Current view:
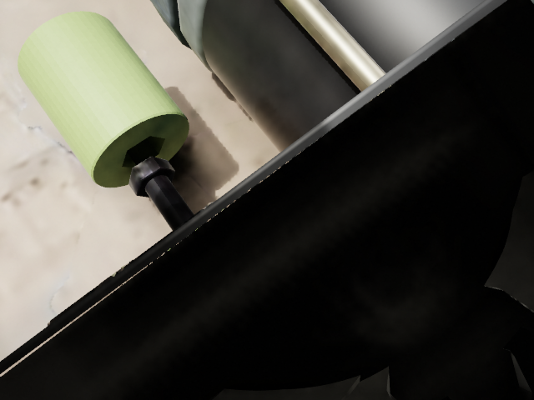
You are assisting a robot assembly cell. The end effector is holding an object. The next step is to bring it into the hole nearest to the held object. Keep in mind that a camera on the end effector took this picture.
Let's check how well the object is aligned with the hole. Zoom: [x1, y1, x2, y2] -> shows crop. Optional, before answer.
[80, 110, 210, 240]
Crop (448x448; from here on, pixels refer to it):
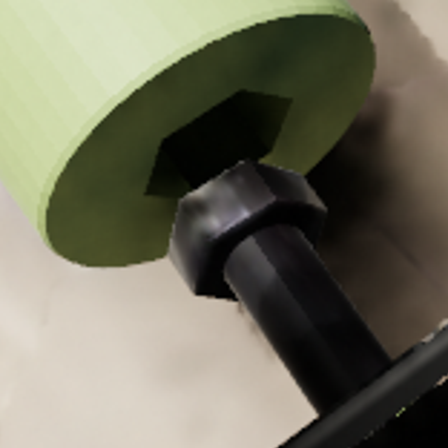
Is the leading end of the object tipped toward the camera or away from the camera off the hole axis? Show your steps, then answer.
Leading end at (232, 210)
10 mm back along its center line: (290, 293)
If it were straight, that would be at (298, 299)
The difference has a component of 7.4 px toward the camera
At about 4.14 px/mm, that's 7.4 / 4.14 = 1.8 mm
Its back end leans asin(1.8 / 10) = 10° that way, so its leading end points away from the camera
Answer: Away
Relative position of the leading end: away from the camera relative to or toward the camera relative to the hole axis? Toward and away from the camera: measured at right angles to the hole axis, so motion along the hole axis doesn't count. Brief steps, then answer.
Leading end at (232, 210), hole at (219, 146)
Gap along the axis ≈ 3.8 mm
Pushed straight in, it lands at (207, 177)
Its miss has a component of 18.8 px away from the camera
Scale that way ≈ 5.22 px/mm
Offset = 18.8 / 5.22 = 3.6 mm
Answer: Away
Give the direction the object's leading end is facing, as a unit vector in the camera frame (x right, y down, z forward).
[-0.58, -0.72, 0.38]
